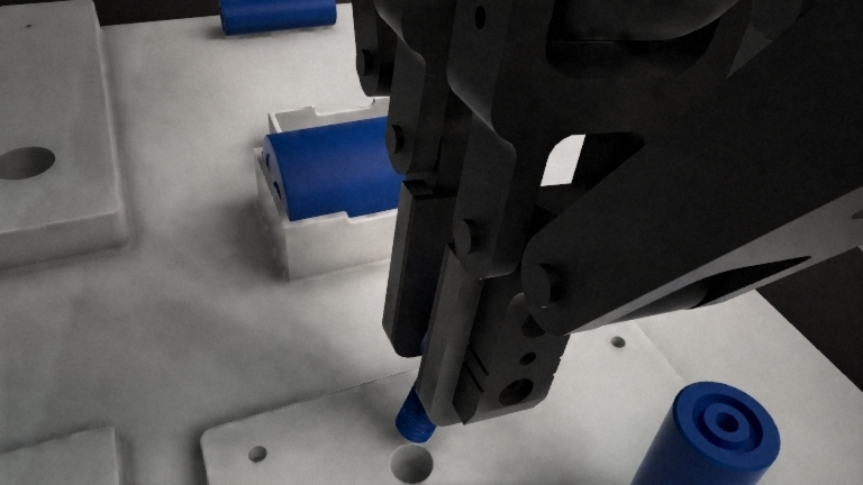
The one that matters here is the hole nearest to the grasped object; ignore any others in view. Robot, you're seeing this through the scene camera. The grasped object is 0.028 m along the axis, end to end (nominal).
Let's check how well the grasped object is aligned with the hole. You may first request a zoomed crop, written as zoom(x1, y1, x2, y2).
zoom(360, 365, 480, 485)
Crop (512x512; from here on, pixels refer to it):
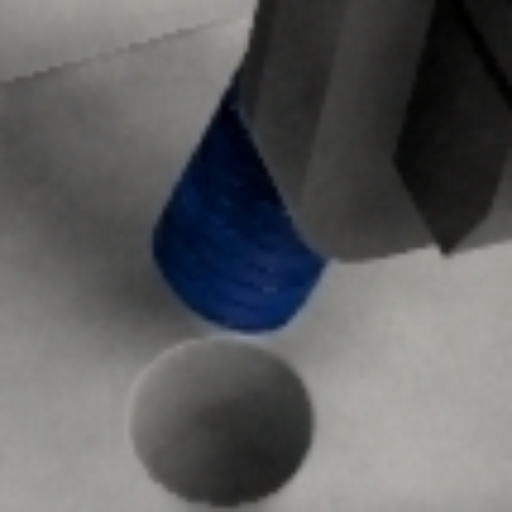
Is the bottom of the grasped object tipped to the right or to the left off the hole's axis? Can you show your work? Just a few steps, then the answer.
Bottom at [226, 270]
10 mm back along its center line: [304, 128]
If it were straight, that would be at [237, 149]
The difference has a component of 64.5 px to the right
At about 21.29 px/mm, that's 64.5 / 21.29 = 3.0 mm
Its tail end leans asin(3.0 / 10) = 17° that way, so its bottom points to the left
Final answer: Left
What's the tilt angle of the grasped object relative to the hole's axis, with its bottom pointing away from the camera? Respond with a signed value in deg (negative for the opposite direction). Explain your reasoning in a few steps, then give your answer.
Bottom at [226, 270]
10 mm back along its center line: [304, 128]
If it were straight, that would be at [237, 149]
The difference has a component of 36.1 px further from the camera
At about 17.75 px/mm, that's 36.1 / 17.75 = 2.0 mm
Its tail end leans asin(2.0 / 10) = 12° that way, so its bottom points nearer to the camera
Final answer: -12
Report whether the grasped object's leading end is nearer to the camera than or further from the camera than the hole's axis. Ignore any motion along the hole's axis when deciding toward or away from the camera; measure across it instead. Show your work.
Bottom at [226, 270], hole at [220, 418]
Gap along the axis ≈ 5.5 mm
Pushed straight in, it lands at [220, 332]
Its miss has a component of 85.6 px further from the camera
Scale that way ≈ 18.08 px/mm
Offset = 85.6 / 18.08 = 4.7 mm
Final answer: Further
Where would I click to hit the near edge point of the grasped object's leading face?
[225, 335]
